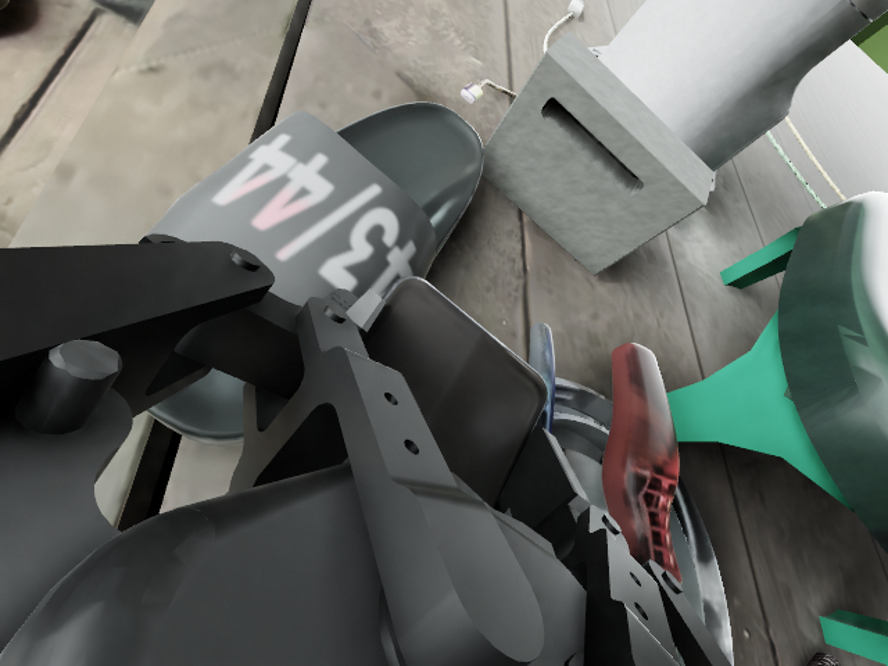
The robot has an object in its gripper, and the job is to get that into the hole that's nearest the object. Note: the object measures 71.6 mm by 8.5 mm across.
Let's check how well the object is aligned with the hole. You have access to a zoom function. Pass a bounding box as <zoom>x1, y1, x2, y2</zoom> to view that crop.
<zoom>270, 90, 720, 540</zoom>
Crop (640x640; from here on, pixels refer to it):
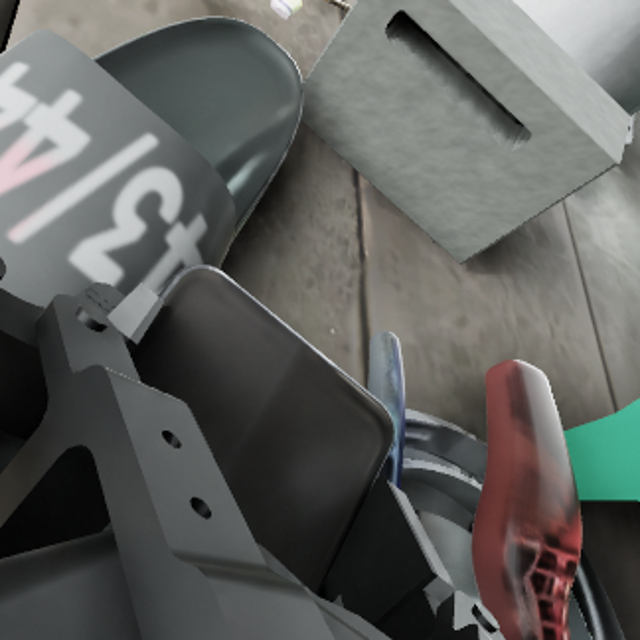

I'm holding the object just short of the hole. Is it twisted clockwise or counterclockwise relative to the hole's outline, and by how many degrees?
Clockwise, 4 degrees.

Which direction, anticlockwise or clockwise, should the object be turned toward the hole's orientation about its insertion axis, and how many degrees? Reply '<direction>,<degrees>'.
anticlockwise,4

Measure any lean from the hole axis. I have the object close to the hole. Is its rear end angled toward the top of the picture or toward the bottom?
Bottom

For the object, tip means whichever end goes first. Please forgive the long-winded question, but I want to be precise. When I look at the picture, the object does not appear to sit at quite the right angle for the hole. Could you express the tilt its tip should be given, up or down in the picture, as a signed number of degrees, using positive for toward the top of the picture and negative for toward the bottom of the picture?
-10°
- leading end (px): x=301, y=340
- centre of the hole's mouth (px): x=457, y=84
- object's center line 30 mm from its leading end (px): x=240, y=437
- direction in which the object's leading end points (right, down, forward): [0.52, -0.77, 0.37]
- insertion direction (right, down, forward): [0.49, -0.69, 0.52]
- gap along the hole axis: 151.9 mm
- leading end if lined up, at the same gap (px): x=290, y=336
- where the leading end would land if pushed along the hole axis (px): x=464, y=85
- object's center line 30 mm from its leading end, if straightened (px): x=243, y=430
